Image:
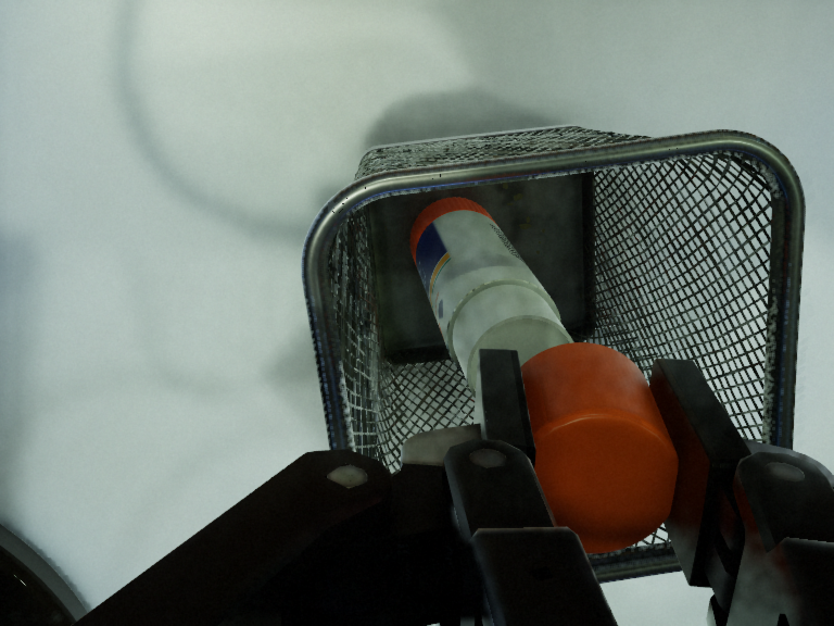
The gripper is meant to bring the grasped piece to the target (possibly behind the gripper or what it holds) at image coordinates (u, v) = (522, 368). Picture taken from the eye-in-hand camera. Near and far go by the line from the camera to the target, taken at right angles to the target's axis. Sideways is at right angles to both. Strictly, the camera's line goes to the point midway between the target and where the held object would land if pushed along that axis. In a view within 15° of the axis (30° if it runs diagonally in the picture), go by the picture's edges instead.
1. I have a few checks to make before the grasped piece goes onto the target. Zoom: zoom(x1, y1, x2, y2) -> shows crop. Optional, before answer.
zoom(370, 200, 710, 540)
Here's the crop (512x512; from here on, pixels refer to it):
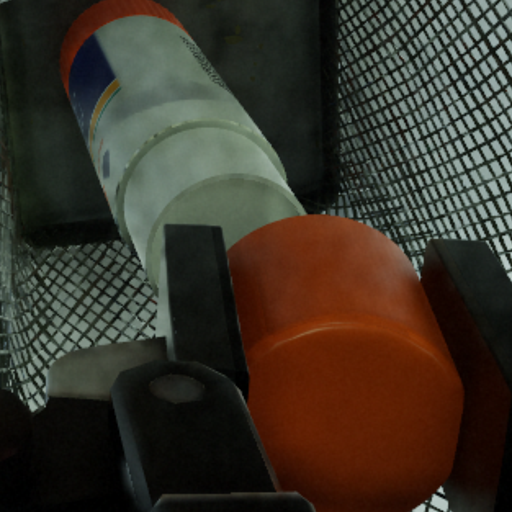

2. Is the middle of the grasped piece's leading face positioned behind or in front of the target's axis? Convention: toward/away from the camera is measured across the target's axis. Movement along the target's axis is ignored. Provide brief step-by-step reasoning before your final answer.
Leading end at (310, 315), target at (229, 253)
Gap along the axis ≈ 26.3 mm
Pushed straight on, it lands at (258, 231)
Its miss has a component of 5.5 px toward the viewer
Scale that way ≈ 6.42 px/mm
Offset = 5.5 / 6.42 = 0.9 mm
Answer: in front
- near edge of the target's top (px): (190, 185)
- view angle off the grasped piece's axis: 30°
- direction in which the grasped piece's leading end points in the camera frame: [0.03, -0.39, 0.92]
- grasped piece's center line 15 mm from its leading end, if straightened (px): (346, 376)
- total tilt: 8°
